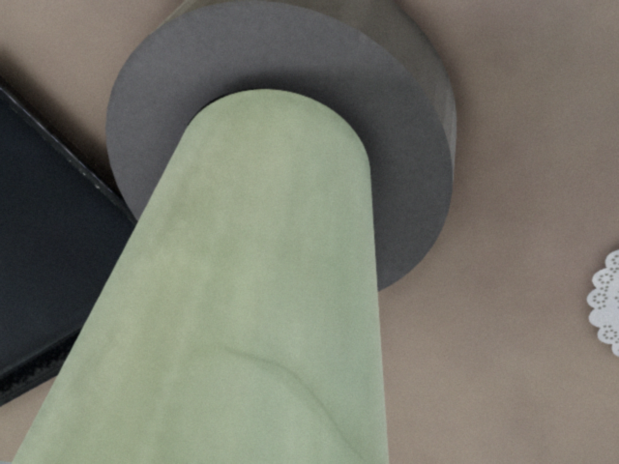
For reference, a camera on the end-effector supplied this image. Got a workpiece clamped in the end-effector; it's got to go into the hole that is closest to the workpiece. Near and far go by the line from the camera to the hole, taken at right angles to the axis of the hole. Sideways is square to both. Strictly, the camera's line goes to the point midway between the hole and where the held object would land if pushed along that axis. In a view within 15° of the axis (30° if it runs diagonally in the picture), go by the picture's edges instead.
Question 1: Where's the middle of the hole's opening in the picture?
(272, 178)
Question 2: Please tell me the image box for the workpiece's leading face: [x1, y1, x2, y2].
[184, 86, 367, 232]
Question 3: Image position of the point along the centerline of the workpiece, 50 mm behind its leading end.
(253, 273)
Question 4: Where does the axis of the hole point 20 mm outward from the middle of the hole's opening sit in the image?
(257, 210)
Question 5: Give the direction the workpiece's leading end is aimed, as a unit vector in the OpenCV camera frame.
[0.09, -0.70, 0.71]
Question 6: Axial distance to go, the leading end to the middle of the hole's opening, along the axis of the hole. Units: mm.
6 mm
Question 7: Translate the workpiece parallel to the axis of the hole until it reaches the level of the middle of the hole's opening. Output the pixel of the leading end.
(279, 157)
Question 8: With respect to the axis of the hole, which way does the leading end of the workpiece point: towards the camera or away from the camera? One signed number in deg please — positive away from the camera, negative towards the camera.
-3.6
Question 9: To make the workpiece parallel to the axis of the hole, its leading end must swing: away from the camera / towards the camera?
away
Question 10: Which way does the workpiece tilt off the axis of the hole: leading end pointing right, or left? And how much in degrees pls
left, 8.5°
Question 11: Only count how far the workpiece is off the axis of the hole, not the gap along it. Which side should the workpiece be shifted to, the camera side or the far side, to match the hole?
The far side, 10 mm.
